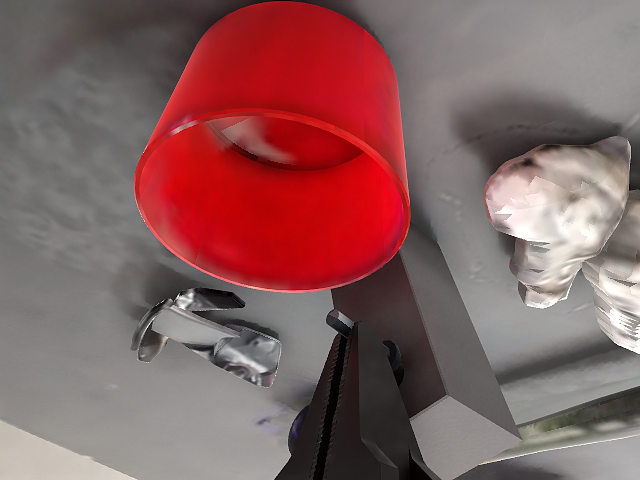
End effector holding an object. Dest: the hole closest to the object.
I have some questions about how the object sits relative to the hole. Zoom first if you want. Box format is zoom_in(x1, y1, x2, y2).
zoom_in(290, 270, 470, 450)
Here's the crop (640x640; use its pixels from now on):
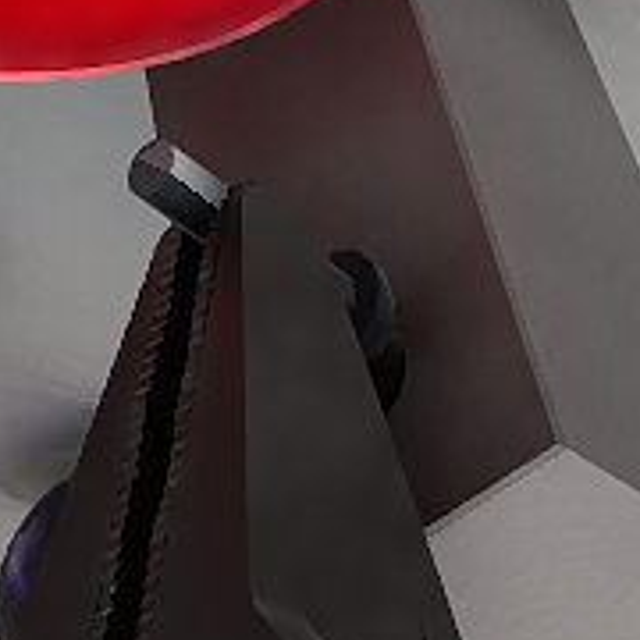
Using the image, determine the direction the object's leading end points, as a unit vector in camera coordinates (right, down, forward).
[0.68, 0.56, 0.48]
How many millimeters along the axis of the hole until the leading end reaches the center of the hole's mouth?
1.4 mm
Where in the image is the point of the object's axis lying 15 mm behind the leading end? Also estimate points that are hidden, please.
(220, 217)
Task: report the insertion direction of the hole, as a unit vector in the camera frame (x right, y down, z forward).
[0.72, 0.50, 0.49]
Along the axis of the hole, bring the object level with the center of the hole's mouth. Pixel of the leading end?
(383, 336)
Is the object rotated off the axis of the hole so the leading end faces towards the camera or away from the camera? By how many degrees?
0°
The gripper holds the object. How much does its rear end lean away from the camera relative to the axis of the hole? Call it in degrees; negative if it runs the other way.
0
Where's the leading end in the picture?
(369, 327)
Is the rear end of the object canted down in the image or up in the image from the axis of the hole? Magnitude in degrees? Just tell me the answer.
4° up
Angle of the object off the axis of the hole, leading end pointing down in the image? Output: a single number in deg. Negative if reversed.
4
